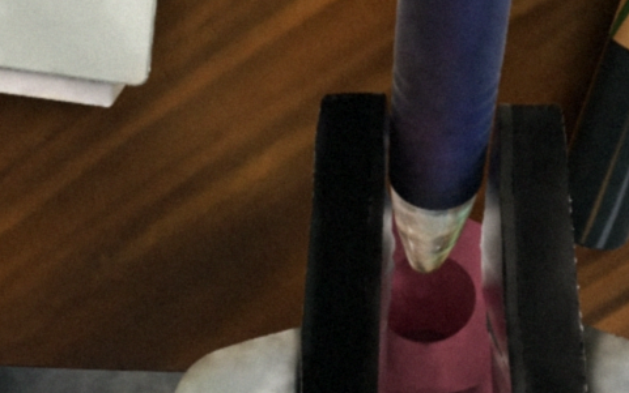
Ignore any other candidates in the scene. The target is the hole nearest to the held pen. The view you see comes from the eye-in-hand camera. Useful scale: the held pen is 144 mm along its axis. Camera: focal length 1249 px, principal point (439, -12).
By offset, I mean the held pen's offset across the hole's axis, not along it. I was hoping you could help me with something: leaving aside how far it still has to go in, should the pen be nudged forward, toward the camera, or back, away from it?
forward
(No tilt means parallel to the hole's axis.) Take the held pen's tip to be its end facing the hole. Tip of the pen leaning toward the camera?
No
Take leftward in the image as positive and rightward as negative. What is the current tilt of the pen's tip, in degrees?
2°
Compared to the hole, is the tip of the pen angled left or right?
Left.
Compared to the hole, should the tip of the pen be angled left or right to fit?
Right.
